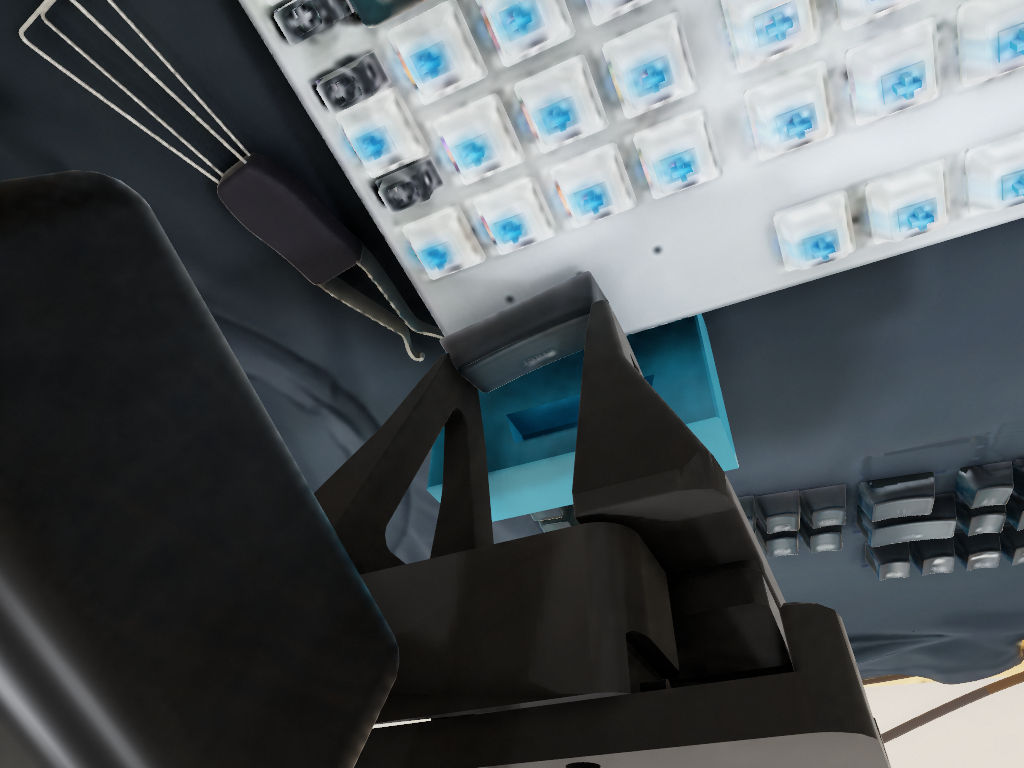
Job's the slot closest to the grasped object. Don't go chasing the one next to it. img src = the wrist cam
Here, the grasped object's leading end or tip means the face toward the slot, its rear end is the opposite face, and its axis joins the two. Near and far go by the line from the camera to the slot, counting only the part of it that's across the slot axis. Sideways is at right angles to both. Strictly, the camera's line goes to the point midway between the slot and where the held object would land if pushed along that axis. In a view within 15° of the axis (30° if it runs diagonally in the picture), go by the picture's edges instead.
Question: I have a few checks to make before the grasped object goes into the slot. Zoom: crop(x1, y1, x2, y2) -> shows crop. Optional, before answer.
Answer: crop(450, 210, 750, 510)
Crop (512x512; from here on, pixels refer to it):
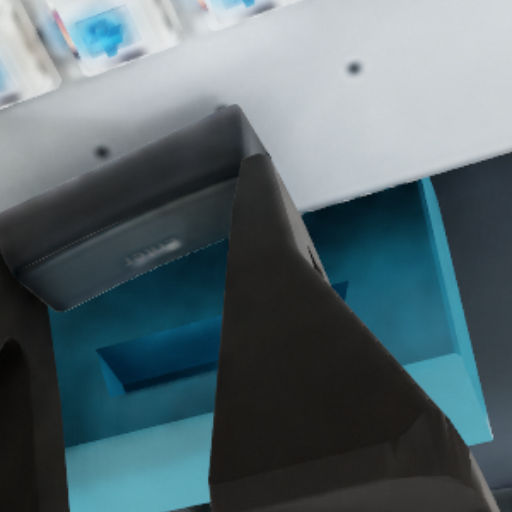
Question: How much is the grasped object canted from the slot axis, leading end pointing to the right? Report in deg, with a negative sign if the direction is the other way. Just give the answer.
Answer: +5
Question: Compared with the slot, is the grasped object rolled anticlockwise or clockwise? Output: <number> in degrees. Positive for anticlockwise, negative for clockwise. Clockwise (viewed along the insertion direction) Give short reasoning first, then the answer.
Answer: Across its leading end, its midline runs from (43, 301) to (286, 195)
Matched to the slot, that would run from (42, 287) to (290, 209)
So it's rolled about 7° anticlockwise
So: +7
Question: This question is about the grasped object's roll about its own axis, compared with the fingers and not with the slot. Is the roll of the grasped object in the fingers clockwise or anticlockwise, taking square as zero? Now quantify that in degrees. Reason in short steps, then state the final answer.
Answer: Across its leading end, its midline runs from (43, 301) to (286, 195)
Square in the fingers, that would run from (42, 288) to (289, 208)
So it's rolled about 7° anticlockwise
So: Anticlockwise, 7°
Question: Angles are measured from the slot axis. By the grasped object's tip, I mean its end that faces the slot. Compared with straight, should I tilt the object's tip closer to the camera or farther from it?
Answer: Closer to the camera.
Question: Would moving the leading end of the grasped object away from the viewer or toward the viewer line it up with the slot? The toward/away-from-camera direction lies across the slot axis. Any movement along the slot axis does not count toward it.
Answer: Toward
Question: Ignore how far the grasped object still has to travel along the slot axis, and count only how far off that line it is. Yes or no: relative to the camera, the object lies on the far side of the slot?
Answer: Yes
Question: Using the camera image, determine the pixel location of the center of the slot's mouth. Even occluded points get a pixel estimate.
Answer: (218, 342)
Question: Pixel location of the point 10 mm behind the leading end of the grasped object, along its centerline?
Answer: (133, 217)
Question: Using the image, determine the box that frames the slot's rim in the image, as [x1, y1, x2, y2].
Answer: [99, 281, 348, 395]
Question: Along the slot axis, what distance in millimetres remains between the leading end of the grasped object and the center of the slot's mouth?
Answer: 18.0 mm
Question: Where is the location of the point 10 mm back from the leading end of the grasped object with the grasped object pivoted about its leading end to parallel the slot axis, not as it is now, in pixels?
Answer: (134, 206)
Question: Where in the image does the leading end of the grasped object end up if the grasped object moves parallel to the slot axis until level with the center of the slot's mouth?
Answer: (204, 319)
